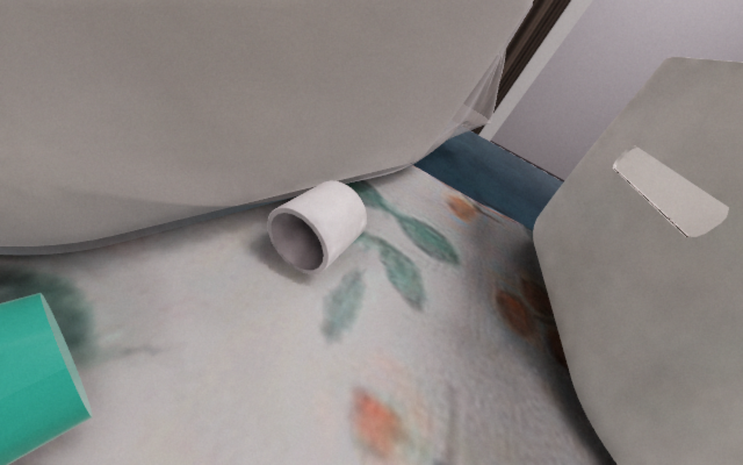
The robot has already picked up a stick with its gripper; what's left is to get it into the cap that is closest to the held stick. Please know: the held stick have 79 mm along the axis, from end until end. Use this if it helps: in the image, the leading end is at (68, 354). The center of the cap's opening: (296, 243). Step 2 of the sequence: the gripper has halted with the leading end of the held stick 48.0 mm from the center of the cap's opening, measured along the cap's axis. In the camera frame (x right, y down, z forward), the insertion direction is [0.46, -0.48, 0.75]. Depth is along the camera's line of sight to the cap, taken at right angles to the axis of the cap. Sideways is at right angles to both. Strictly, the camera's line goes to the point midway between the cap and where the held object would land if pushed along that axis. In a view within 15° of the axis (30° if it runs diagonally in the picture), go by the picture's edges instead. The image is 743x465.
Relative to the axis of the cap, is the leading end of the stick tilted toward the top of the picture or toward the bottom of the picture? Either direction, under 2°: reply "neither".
Down
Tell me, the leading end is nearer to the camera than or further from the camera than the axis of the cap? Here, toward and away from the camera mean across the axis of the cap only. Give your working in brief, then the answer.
Leading end at (68, 354), cap at (296, 243)
Gap along the axis ≈ 48.0 mm
Pushed straight in, it lands at (294, 214)
Its miss has a component of 15.8 px nearer to the camera
Scale that way ≈ 2.02 px/mm
Offset = 15.8 / 2.02 = 7.8 mm
=> Nearer
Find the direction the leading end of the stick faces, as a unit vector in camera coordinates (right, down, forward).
[0.58, -0.25, 0.77]
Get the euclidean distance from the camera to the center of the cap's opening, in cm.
8.3 cm
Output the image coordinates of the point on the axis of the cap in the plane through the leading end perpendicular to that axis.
(103, 386)
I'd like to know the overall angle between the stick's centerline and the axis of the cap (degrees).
15
